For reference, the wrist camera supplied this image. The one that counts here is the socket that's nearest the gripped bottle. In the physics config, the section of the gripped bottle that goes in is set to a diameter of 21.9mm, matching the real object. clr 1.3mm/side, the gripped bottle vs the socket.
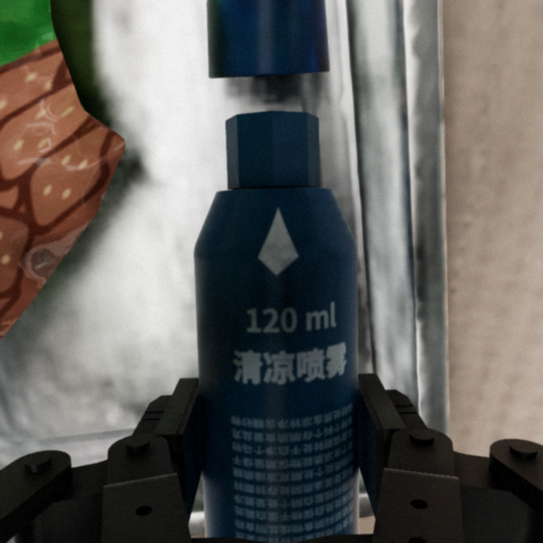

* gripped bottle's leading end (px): (272, 119)
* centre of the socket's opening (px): (269, 75)
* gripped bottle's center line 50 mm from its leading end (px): (276, 314)
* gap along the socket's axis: 10 mm
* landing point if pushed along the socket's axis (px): (269, 75)
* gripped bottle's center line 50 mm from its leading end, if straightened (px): (281, 301)
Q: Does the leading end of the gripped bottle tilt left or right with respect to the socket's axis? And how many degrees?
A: right, 1 degree
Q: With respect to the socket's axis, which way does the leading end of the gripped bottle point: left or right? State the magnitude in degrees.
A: right, 1 degree
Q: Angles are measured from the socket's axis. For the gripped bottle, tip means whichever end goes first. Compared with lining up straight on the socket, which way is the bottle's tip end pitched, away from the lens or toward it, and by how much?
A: Away from the lens, 14°
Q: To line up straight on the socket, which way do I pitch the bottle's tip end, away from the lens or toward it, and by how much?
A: Toward the lens, 14°
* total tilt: 14 degrees
